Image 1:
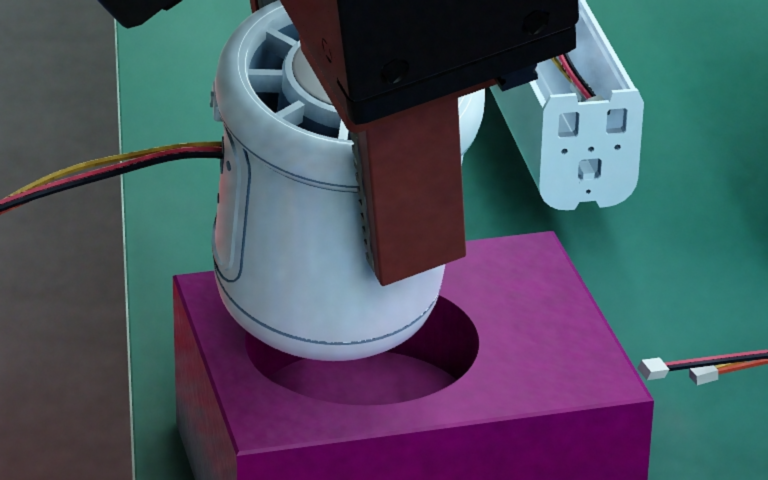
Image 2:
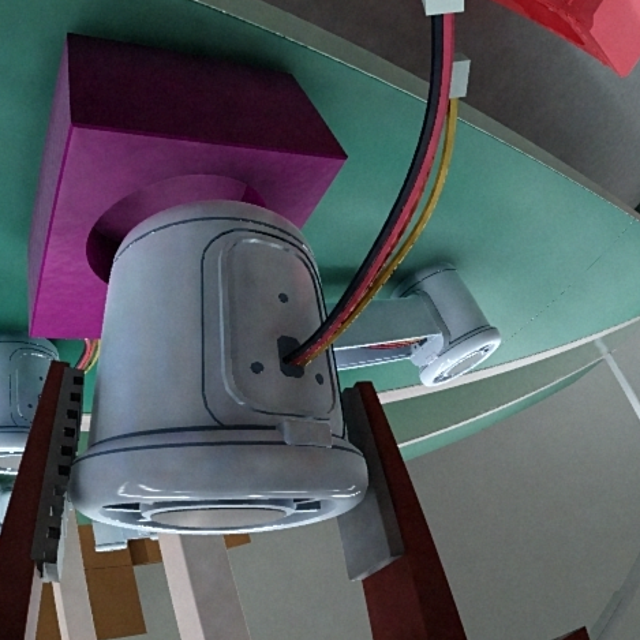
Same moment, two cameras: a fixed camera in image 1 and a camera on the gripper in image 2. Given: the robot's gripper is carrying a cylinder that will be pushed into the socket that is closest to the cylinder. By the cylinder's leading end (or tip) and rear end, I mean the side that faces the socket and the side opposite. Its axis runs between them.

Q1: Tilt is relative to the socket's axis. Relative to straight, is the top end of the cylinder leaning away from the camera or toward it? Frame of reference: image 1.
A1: It leans 12.2 degrees toward the camera.
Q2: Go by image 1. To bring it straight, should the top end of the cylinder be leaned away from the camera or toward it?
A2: Lean it 12.2 degrees away from the camera.
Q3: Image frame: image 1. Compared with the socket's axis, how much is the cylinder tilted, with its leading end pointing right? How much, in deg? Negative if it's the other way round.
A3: -4.8
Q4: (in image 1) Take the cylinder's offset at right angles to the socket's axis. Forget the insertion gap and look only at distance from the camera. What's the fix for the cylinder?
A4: Move it toward the camera.
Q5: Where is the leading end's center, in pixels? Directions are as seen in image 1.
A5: [325, 287]
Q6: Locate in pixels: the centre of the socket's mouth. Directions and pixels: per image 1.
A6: [362, 339]
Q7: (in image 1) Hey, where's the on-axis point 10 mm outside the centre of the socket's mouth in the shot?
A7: [362, 302]
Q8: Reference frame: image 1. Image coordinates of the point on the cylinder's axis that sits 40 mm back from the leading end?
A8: [342, 153]
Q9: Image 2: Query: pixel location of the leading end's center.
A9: [213, 262]
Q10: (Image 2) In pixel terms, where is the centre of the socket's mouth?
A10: [180, 243]
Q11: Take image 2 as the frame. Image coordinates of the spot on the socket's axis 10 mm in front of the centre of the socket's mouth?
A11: [187, 272]
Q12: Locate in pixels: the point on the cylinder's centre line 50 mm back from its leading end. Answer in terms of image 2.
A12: [217, 454]
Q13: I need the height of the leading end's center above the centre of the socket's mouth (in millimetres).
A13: 13 mm
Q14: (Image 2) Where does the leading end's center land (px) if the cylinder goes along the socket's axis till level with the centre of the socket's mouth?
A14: [202, 226]
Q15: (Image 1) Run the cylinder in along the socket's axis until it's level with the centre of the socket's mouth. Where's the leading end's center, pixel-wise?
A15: [325, 334]
